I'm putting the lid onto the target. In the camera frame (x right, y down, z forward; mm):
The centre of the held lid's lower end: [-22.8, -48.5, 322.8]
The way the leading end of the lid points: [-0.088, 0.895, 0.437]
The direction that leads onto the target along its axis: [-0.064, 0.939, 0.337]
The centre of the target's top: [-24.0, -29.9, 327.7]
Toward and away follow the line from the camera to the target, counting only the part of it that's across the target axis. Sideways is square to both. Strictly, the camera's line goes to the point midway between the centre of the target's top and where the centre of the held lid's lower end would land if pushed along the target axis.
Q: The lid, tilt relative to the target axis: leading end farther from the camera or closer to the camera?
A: farther
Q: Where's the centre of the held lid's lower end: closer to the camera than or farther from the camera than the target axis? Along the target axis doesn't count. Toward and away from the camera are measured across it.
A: farther
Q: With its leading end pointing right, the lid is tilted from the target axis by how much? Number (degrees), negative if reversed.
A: -1
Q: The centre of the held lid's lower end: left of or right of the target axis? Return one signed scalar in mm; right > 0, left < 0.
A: 0
